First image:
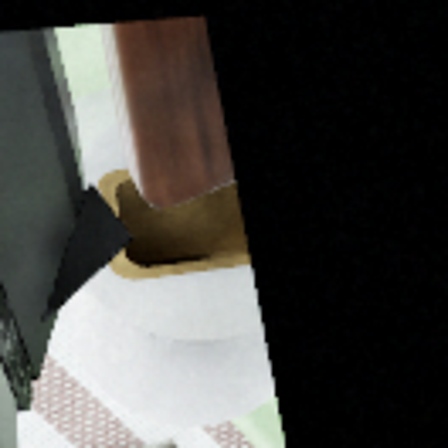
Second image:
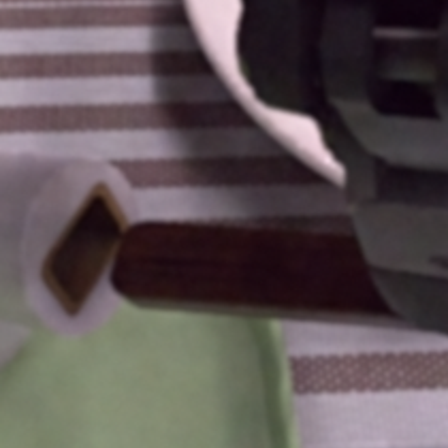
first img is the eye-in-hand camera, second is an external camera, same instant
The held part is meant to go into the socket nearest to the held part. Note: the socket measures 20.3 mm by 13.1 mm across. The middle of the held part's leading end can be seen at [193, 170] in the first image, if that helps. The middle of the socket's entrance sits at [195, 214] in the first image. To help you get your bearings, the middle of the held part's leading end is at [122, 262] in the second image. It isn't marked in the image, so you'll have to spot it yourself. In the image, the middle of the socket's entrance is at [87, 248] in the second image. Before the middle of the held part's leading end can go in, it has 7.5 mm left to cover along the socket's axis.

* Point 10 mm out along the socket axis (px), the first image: [198, 181]
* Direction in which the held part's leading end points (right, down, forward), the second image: [-0.84, -0.05, 0.54]
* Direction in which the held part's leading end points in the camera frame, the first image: [0.13, 0.50, 0.86]
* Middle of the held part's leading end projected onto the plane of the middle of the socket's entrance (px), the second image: [93, 257]
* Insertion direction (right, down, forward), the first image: [0.02, 0.51, 0.86]
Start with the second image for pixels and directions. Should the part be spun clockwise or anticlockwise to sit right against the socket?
clockwise
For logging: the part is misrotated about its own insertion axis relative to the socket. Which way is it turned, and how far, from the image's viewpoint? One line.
counterclockwise 13.8 degrees
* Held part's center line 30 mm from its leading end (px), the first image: [174, 54]
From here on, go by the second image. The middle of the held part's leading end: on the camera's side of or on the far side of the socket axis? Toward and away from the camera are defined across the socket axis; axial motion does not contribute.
Far side
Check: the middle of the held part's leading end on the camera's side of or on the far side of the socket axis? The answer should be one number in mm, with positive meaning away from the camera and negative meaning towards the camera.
2.4
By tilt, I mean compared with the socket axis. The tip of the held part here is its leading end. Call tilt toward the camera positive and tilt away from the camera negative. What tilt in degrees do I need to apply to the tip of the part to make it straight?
-3.8°
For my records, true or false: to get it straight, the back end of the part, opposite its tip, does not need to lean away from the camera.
True
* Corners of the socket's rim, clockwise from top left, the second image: [98, 188], [124, 231], [75, 308], [45, 266]
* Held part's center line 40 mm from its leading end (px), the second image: [319, 278]
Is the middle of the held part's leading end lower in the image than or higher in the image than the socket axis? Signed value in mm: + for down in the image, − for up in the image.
1.5
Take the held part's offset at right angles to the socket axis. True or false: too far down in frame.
True
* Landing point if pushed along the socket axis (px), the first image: [192, 195]
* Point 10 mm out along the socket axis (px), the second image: [127, 255]
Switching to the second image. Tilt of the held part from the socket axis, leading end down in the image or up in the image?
Down
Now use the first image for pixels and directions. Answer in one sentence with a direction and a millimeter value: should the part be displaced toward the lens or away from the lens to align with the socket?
It should be displaced 2.8 mm toward the lens.
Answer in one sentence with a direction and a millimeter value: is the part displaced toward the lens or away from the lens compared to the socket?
It is displaced 2.8 mm away from the lens.
